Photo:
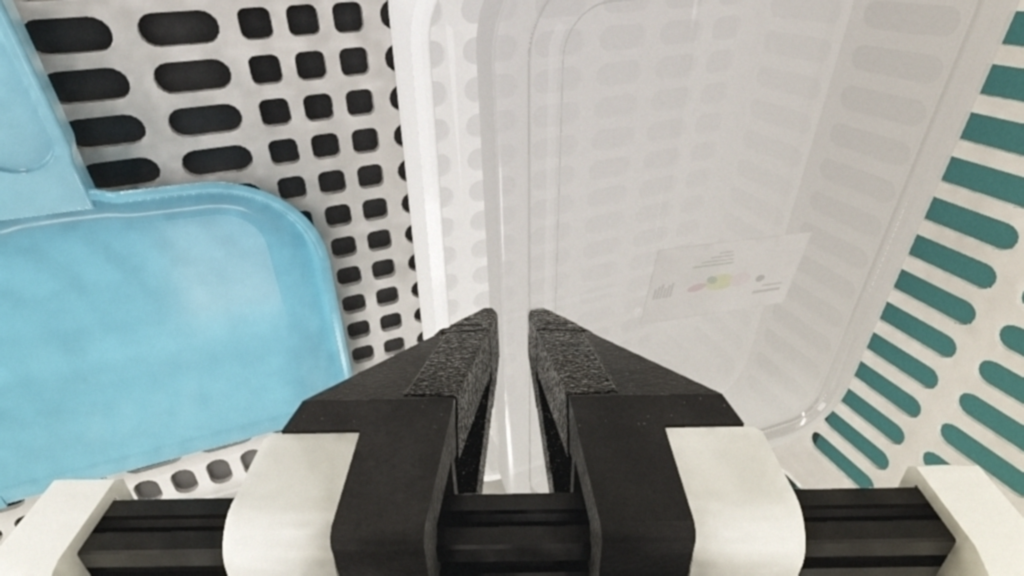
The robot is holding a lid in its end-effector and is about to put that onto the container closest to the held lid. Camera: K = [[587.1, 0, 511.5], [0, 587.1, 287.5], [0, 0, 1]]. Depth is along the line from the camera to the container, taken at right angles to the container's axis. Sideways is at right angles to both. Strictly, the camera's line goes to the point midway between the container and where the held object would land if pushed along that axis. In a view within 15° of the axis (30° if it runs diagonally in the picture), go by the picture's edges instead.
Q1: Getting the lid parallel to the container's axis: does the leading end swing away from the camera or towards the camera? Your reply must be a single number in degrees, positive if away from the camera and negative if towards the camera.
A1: -2.5
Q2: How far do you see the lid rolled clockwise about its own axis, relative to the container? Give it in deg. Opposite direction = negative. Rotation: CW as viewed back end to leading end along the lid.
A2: -1.8
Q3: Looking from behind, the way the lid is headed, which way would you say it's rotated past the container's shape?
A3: Counterclockwise.
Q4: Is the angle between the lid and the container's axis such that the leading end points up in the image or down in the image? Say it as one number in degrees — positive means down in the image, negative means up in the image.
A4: -4.1
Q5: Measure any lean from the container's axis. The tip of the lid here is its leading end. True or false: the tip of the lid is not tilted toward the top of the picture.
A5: False
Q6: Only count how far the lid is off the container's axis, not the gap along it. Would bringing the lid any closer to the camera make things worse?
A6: No
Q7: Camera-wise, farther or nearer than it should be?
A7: Farther
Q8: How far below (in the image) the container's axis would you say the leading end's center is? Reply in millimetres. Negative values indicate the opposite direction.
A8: -13.0
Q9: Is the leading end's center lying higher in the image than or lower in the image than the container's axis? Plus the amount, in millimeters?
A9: 13.0 mm higher
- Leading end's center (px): (709, 261)
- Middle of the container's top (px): (633, 251)
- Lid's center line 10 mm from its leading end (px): (727, 277)
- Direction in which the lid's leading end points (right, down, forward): [-0.32, -0.55, 0.77]
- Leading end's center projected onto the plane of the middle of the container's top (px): (673, 234)
